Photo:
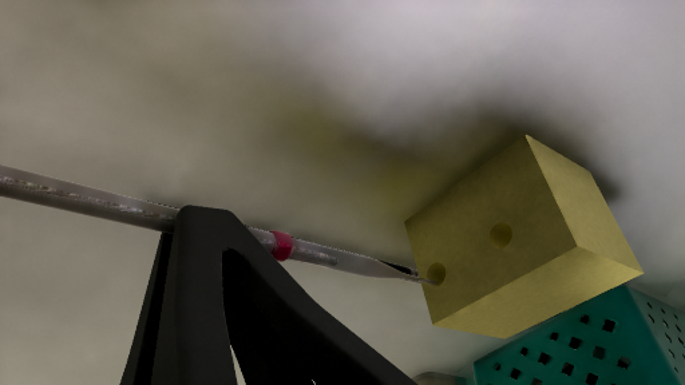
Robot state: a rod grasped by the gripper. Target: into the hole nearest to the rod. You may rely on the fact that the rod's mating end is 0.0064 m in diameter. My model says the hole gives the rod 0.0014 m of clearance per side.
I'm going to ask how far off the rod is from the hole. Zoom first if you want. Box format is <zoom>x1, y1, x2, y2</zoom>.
<zoom>340, 240, 480, 380</zoom>
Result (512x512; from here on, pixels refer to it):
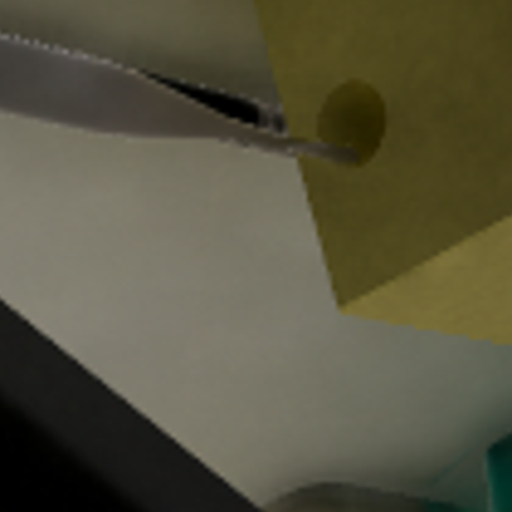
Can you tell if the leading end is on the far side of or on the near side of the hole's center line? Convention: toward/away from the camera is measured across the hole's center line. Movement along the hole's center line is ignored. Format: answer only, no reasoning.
Near side
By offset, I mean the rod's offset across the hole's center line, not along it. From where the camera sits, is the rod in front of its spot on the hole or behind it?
in front
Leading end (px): (357, 159)
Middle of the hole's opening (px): (351, 124)
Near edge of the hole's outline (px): (384, 133)
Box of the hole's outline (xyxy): [317, 79, 386, 169]
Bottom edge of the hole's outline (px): (340, 168)
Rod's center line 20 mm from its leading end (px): (219, 126)
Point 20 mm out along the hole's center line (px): (215, 87)
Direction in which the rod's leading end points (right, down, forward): [0.74, 0.25, 0.62]
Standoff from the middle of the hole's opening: 4 mm
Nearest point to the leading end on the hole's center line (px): (327, 118)
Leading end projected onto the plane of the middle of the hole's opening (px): (381, 165)
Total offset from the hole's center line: 6 mm
